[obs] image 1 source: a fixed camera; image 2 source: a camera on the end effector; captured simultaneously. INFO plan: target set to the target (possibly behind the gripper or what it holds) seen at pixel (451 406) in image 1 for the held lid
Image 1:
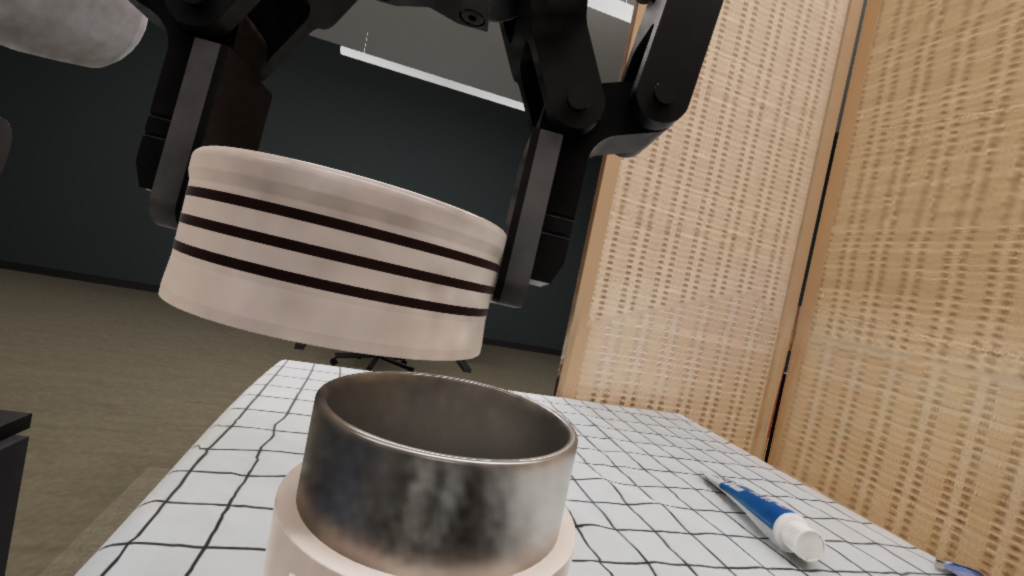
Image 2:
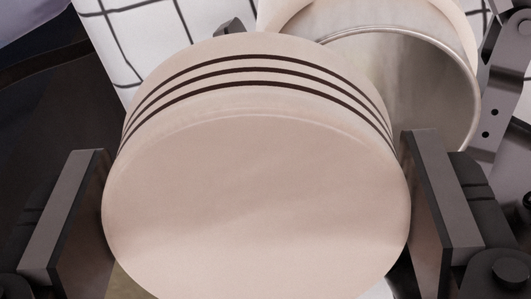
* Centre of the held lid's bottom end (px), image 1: [337, 320]
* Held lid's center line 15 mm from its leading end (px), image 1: [353, 252]
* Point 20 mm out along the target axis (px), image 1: [470, 315]
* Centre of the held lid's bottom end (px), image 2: [257, 150]
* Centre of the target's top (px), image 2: [369, 122]
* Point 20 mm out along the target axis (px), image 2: [378, 175]
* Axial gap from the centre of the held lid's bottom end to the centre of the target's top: 13.2 mm
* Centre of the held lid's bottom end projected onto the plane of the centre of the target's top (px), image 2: [259, 117]
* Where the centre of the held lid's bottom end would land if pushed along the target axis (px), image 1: [325, 379]
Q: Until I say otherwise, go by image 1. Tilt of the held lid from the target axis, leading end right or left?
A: Left
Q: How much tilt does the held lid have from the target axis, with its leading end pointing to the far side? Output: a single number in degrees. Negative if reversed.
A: -1
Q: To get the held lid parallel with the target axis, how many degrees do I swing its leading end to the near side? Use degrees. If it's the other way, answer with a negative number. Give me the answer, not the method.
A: -1
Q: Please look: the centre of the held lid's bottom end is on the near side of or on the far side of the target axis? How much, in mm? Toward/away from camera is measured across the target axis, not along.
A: Far side, 6.4 mm
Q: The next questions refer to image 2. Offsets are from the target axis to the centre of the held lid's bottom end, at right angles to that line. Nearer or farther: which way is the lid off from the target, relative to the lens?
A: Nearer
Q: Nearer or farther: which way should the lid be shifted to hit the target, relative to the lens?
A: Farther
